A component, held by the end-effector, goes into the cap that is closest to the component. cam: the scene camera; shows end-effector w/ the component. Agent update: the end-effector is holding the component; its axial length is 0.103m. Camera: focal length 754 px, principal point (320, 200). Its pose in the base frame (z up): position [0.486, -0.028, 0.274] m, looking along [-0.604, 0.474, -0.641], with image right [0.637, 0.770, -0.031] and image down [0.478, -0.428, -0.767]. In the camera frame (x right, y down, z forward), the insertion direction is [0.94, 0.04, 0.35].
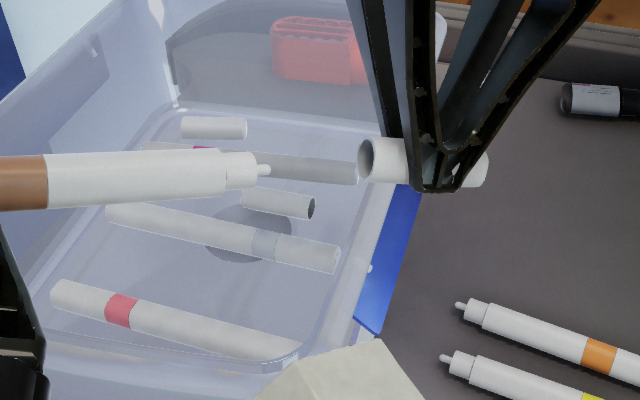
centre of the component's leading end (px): (270, 169)
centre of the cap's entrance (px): (365, 158)
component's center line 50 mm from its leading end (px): (87, 179)
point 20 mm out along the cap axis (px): (298, 154)
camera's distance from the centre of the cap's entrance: 21.4 cm
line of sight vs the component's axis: 65.7 deg
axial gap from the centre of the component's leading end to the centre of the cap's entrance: 25.7 mm
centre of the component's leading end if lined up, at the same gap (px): (278, 152)

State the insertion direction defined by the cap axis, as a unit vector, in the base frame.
[0.41, 0.87, -0.29]

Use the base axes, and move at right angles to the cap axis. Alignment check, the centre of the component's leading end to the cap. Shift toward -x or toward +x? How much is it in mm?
+x, 3.5 mm

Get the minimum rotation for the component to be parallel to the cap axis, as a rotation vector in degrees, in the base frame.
[-2, -2, -9]

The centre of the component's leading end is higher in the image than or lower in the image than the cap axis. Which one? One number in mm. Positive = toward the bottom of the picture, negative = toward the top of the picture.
4.7

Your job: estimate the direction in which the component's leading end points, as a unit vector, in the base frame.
[0.25, 0.93, -0.27]

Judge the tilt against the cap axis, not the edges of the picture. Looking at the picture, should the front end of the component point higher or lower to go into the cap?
lower

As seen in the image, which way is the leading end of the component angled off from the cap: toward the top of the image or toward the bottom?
top

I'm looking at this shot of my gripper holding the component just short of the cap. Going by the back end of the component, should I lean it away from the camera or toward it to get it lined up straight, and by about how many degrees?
Away from the camera, 7.8°

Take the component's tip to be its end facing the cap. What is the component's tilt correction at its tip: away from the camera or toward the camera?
The tip needs 7.8° toward the camera.

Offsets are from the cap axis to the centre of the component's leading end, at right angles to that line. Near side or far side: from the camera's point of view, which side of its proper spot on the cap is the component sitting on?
Far side
